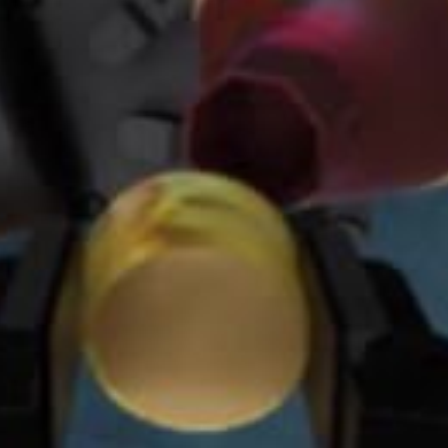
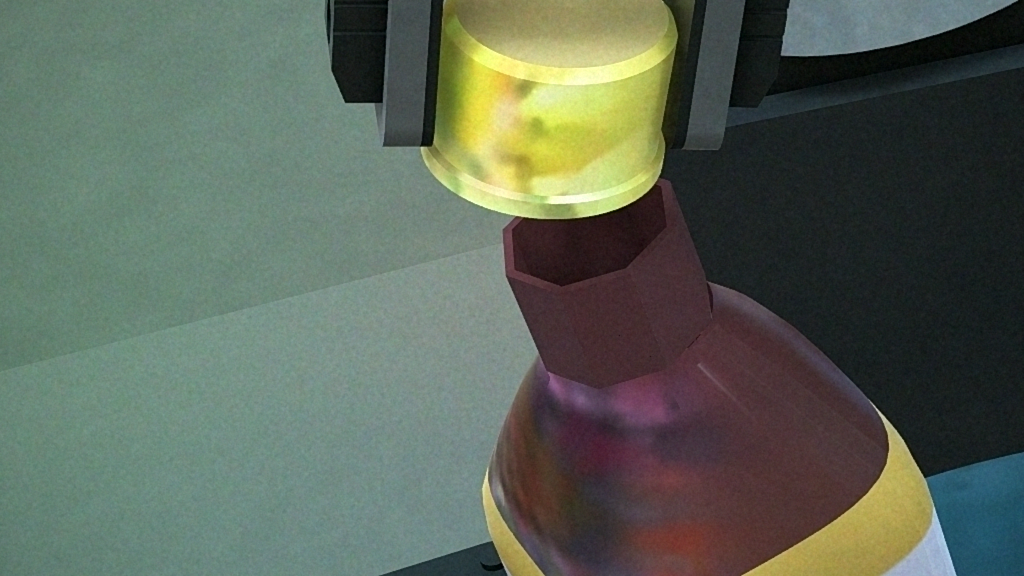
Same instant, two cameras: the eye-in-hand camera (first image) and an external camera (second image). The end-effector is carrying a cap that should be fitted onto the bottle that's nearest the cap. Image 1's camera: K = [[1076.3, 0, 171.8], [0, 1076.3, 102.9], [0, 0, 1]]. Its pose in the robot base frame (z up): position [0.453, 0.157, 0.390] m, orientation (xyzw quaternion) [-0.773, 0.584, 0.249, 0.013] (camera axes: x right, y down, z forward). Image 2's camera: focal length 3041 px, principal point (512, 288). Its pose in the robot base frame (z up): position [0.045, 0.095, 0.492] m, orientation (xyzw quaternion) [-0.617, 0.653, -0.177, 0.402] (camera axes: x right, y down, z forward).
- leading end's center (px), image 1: (191, 268)
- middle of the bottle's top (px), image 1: (251, 144)
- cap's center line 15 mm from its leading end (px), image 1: (192, 313)
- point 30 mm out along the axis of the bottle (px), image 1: (183, 205)
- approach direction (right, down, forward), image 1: [0.40, -0.27, 0.88]
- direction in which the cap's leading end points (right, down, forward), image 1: [0.00, -0.28, 0.96]
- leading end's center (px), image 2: (541, 153)
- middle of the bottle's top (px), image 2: (587, 227)
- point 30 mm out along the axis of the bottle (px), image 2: (524, 67)
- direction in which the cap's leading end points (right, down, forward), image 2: [-0.09, 0.80, 0.59]
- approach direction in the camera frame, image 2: [0.31, 0.73, 0.61]
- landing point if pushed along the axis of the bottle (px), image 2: (593, 283)
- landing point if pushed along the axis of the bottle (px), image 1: (244, 212)
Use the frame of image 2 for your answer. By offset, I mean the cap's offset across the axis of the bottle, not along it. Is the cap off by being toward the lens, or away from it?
Toward the lens, 13 mm.
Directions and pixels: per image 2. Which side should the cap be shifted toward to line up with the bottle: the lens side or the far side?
the far side
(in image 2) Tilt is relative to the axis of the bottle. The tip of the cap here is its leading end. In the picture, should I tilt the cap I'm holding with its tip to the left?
No
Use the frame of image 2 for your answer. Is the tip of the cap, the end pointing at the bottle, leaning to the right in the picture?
No
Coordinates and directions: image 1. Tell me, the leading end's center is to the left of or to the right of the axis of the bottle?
left
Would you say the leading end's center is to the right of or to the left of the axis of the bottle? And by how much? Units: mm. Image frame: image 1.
left, 1 mm
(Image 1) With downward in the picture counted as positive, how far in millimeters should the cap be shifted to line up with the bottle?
-13 mm
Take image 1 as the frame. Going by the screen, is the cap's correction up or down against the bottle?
The correction is up on the screen.
